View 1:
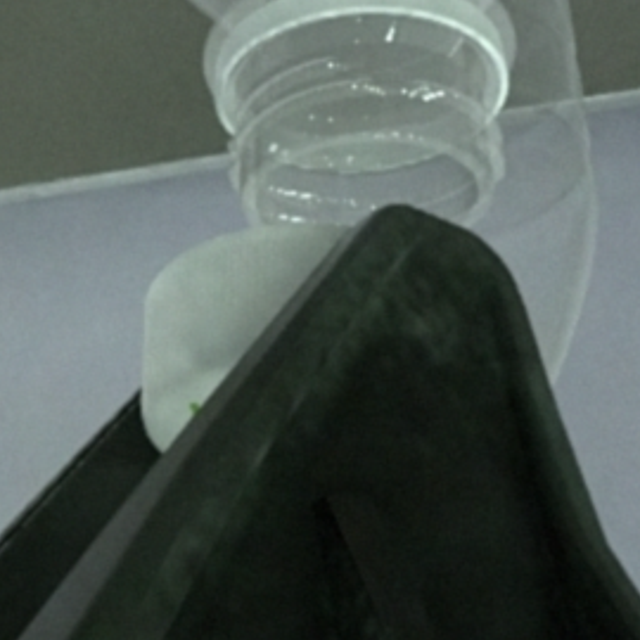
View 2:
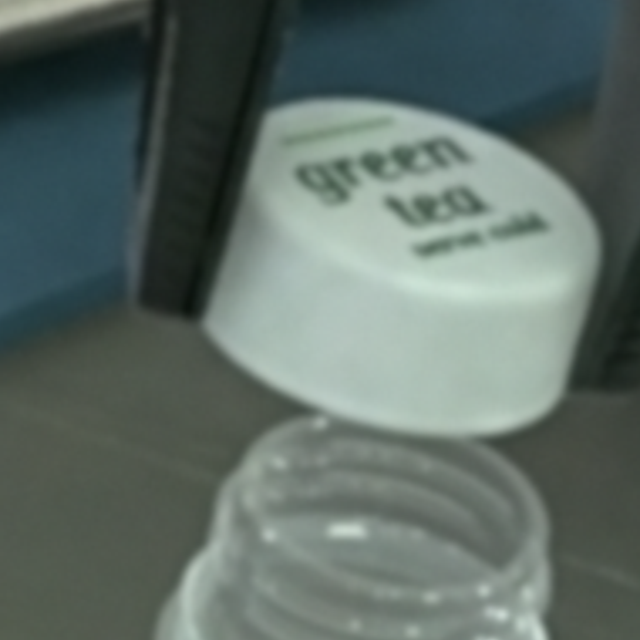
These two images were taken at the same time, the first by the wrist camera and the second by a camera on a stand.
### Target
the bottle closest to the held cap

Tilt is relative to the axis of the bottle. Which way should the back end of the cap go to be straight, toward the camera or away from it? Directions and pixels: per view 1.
Away from the camera, by 7°.
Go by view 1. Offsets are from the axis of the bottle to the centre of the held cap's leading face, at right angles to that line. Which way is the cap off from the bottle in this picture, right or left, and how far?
Left, 6 mm
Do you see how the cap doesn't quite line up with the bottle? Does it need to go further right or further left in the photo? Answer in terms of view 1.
It needs to go further right.
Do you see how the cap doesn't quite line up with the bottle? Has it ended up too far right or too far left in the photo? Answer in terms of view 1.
It's ended up too far left.
